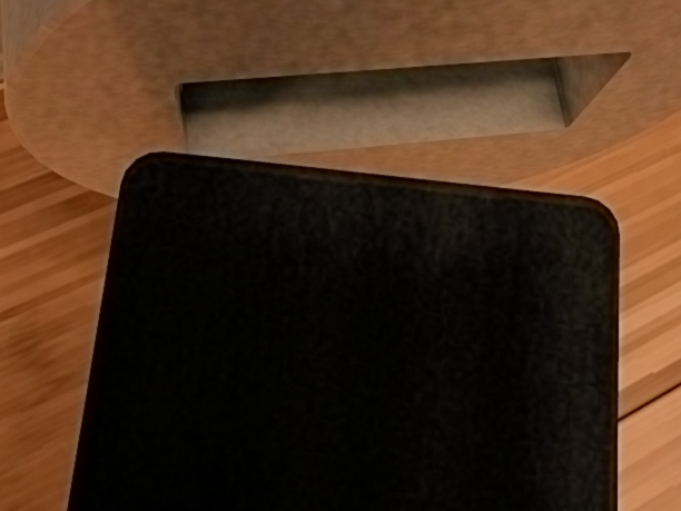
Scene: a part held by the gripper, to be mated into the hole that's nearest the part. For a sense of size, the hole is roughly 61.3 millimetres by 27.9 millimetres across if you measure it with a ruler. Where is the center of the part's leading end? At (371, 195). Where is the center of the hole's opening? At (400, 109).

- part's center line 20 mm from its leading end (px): (358, 346)
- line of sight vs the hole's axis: 68°
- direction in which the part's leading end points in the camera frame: [0.07, -0.96, 0.27]
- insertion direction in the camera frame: [-0.17, -0.94, 0.29]
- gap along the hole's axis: 14 mm
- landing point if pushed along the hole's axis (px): (356, 101)
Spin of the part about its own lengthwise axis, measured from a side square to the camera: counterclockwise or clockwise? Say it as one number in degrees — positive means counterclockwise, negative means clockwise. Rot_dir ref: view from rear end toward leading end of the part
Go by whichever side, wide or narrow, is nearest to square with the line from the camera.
-2
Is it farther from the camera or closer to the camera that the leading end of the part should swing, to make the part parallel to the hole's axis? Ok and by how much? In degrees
1° farther
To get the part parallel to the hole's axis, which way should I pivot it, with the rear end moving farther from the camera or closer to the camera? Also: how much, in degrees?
1° closer
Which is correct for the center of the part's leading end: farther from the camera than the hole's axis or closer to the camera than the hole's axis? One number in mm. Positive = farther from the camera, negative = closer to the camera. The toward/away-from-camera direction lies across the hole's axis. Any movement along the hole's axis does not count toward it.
-6
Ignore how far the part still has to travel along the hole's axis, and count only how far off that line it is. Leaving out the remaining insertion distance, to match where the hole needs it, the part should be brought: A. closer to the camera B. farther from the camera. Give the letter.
B
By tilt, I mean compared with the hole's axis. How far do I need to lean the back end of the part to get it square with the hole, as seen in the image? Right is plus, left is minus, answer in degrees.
13°
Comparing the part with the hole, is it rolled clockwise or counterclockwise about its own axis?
counterclockwise
